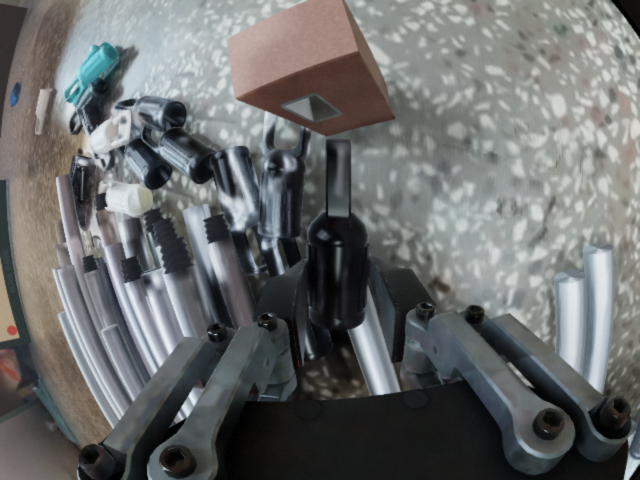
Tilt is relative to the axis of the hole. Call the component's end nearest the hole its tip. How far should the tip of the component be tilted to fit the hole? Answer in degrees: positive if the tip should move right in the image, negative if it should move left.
-13°
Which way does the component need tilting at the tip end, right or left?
Left
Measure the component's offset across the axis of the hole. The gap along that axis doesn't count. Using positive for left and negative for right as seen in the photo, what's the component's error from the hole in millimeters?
-7.1 mm
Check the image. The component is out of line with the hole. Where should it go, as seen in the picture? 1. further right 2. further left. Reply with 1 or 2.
2
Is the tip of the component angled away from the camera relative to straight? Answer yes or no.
no
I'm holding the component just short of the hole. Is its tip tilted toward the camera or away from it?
Toward the camera.
